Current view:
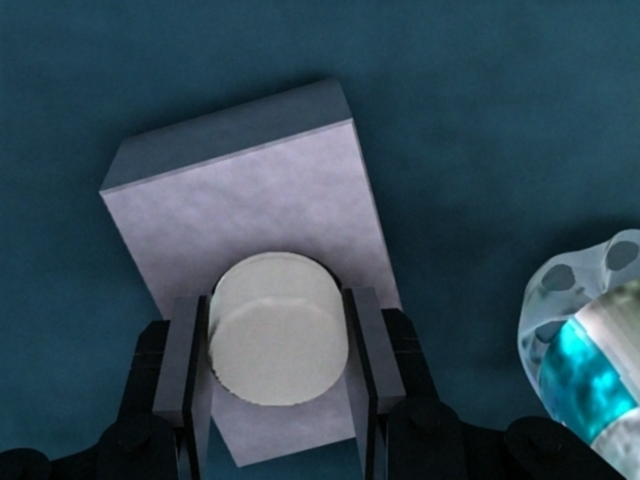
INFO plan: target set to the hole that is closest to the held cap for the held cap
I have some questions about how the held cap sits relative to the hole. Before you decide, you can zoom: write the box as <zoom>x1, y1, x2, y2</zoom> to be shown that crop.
<zoom>150, 150, 410, 410</zoom>
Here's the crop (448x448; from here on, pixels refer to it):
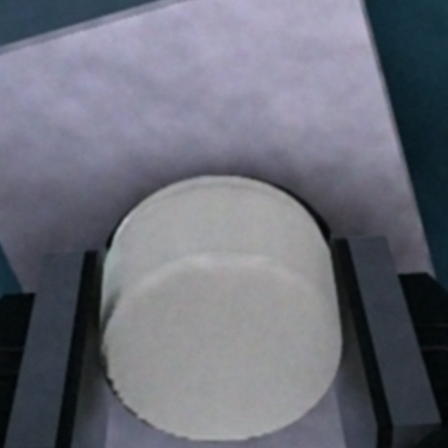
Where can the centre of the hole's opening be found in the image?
(221, 277)
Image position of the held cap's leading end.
(218, 267)
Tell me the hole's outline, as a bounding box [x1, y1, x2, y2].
[100, 175, 340, 368]
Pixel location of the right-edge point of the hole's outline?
(340, 270)
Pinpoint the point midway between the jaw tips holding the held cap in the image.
(220, 329)
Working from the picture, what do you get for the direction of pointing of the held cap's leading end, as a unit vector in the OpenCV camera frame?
[-0.08, -0.50, 0.86]
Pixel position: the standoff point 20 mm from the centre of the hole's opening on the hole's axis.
(226, 373)
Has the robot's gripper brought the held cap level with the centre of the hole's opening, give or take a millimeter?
yes
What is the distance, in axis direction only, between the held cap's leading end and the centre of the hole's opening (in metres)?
0.0006
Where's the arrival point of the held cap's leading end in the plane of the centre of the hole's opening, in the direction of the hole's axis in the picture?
(218, 264)
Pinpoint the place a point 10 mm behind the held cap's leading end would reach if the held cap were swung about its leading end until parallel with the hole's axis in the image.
(220, 312)
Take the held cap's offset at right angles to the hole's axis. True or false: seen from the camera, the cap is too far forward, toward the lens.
True
